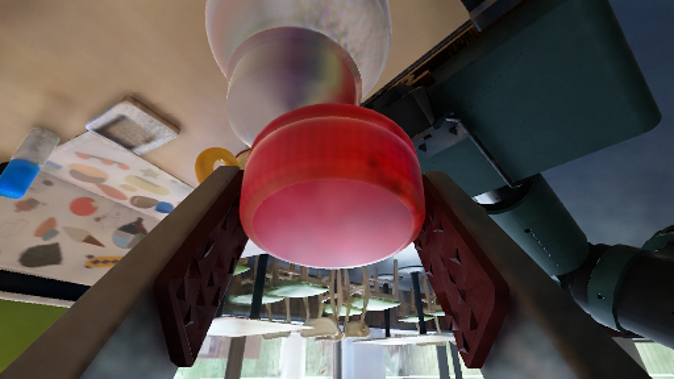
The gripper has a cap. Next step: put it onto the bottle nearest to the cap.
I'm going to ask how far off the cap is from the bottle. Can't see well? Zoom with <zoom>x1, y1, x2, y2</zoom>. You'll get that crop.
<zoom>150, 0, 480, 330</zoom>
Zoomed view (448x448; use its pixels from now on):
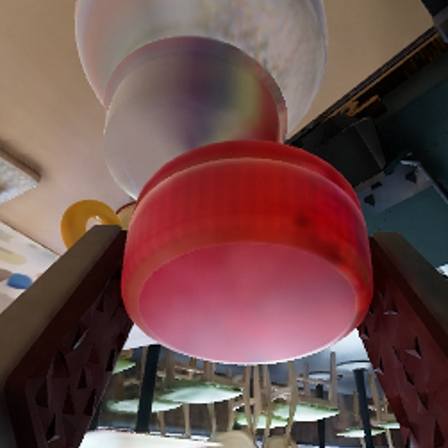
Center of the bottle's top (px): [193, 168]
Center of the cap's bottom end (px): [248, 235]
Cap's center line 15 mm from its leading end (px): [247, 303]
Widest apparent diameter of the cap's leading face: 228 px
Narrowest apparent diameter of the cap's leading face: 160 px
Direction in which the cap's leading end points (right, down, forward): [0.00, -0.76, 0.65]
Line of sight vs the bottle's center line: 47.3°
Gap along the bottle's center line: 16 mm
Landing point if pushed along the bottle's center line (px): [248, 168]
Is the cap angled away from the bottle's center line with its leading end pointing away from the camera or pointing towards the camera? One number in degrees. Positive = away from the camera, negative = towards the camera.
9.6
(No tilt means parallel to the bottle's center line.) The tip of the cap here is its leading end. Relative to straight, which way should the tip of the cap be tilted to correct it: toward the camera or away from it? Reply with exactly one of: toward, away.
toward
